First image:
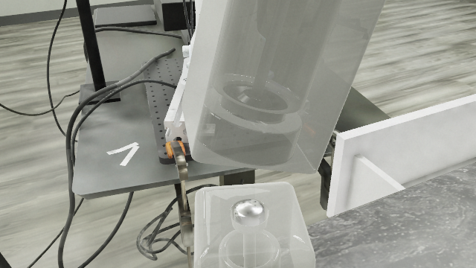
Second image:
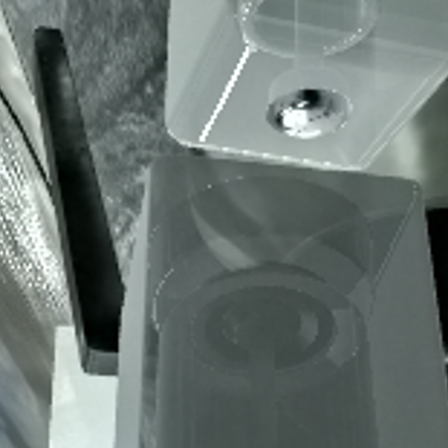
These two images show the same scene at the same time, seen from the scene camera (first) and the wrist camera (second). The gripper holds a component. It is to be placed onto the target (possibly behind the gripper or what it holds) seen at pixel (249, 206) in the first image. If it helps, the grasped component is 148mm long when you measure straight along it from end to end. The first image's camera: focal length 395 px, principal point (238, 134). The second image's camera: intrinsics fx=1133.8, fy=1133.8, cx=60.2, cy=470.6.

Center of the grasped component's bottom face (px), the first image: (243, 136)
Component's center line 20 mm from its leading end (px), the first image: (257, 90)
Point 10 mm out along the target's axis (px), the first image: (249, 187)
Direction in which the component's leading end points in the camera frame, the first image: [-0.25, 0.87, 0.43]
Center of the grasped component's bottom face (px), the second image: (259, 256)
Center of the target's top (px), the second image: (308, 127)
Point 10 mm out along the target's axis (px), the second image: (308, 173)
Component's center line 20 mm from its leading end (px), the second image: (261, 341)
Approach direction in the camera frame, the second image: [0.06, -0.96, 0.26]
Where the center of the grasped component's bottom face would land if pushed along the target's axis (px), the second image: (261, 122)
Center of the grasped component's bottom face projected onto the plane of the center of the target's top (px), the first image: (244, 192)

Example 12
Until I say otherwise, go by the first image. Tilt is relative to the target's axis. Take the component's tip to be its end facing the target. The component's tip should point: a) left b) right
b

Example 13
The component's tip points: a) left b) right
a

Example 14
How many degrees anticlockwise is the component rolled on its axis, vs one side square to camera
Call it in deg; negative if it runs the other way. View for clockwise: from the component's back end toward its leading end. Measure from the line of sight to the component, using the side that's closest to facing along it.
20

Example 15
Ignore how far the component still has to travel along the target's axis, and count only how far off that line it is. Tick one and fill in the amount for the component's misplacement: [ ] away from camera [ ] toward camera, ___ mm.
Away from camera, 9 mm

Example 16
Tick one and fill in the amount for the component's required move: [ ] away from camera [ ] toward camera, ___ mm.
Toward camera, 9 mm

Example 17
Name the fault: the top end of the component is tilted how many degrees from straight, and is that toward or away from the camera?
5 degrees away from the camera

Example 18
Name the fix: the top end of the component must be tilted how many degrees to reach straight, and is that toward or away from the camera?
5 degrees toward the camera

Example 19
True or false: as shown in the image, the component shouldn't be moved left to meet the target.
True

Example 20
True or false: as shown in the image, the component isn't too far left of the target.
False
